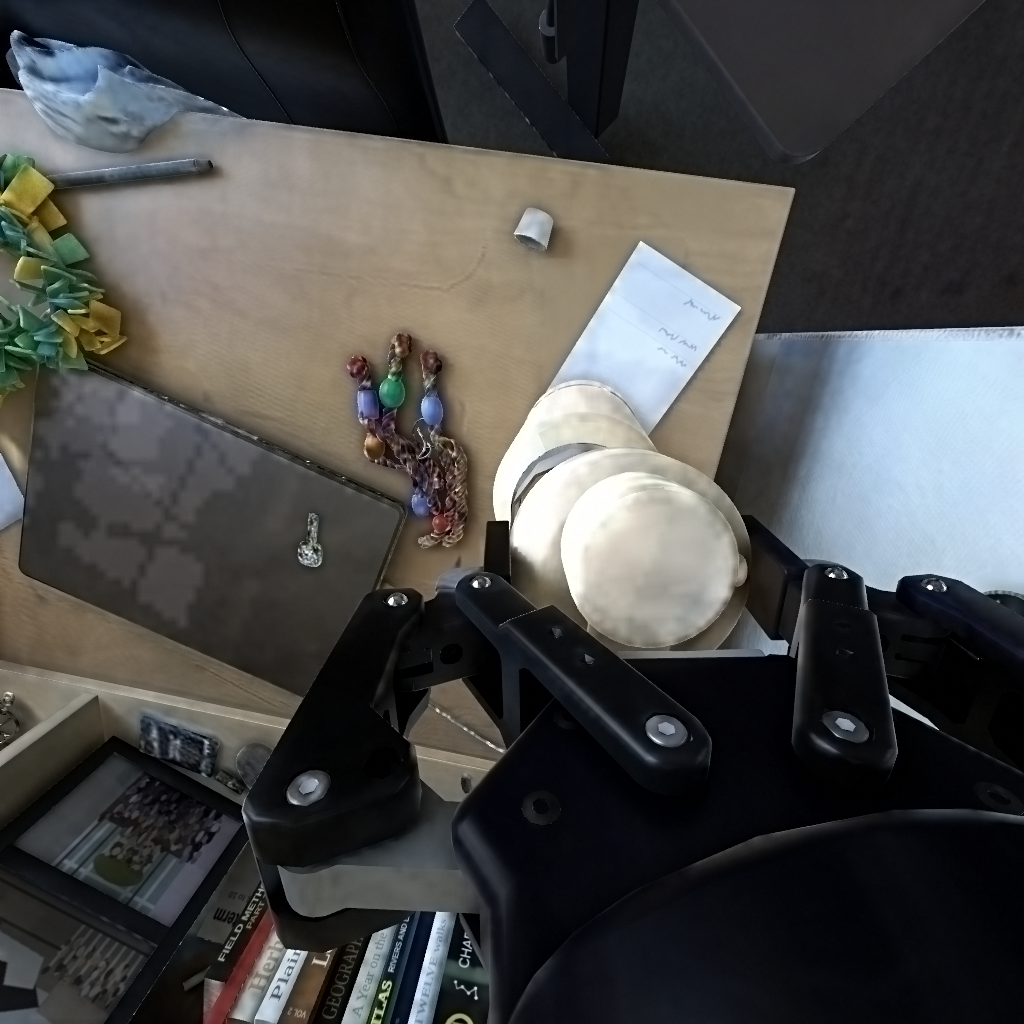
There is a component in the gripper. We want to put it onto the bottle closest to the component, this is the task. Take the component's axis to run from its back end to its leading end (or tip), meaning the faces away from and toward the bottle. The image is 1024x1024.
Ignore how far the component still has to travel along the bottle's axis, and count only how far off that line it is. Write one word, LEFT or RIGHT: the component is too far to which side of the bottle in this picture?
RIGHT

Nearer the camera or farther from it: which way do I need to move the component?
Farther from it.

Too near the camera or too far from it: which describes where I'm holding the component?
Too near the camera.

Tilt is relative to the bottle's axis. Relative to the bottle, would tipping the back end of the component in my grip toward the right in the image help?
No

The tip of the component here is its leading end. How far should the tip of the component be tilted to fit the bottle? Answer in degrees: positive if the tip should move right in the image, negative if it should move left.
+7°

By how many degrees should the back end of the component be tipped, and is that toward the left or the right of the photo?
7°, toward the left.

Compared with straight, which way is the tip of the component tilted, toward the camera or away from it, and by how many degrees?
Away from the camera, 5°

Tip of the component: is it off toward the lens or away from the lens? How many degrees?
Away from the lens, 5°
